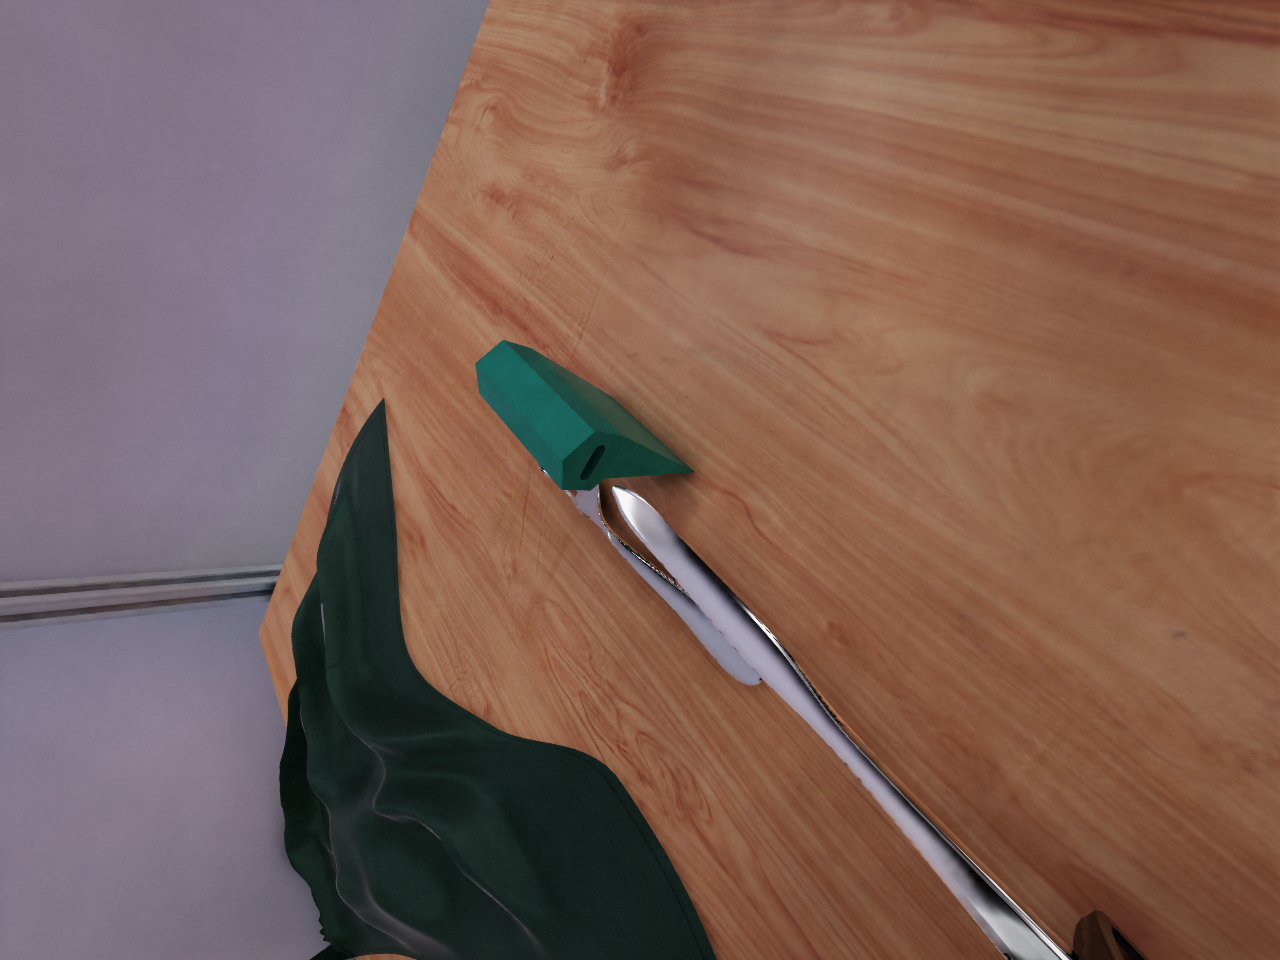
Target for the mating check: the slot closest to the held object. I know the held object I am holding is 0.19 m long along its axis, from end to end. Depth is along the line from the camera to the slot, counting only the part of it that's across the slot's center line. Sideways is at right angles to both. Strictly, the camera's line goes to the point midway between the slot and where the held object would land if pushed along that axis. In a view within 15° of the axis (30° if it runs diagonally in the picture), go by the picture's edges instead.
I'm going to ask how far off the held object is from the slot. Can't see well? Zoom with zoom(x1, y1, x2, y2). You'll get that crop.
zoom(530, 430, 730, 630)
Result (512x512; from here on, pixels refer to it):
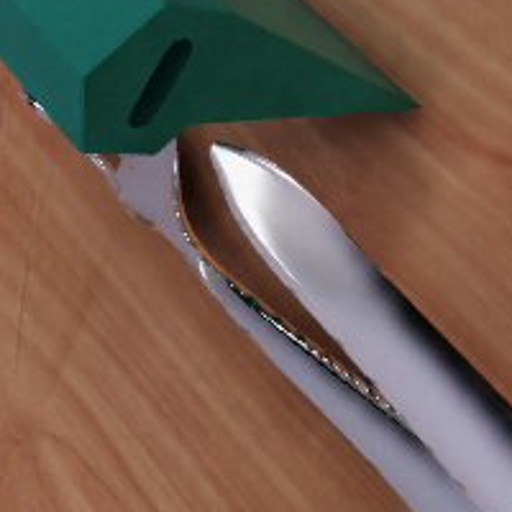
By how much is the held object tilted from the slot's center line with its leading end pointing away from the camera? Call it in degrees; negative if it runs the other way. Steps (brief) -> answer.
If it were straight, the held object would be seen about 58° from end-on
It's seen about 58° from end-on
Its tail end leans 58 - 58 = 0°
Answer: 0
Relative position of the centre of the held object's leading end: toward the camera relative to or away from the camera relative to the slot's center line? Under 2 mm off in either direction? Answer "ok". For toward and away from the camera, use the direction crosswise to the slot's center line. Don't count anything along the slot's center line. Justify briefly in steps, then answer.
Leading end at [214, 147], slot at [160, 84]
Gap along the axis ≈ 9.9 mm
Pushed straight in, it lands at [171, 102]
Its miss has a component of 21.0 px away from the camera
Scale that way ≈ 4.36 px/mm
Offset = 21.0 / 4.36 = 4.8 mm
Answer: Away
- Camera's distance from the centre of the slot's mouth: 17.4 cm
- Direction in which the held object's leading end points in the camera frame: [-0.59, -0.62, 0.51]
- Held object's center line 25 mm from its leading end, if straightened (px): [333, 273]
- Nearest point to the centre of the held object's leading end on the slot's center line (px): [203, 129]
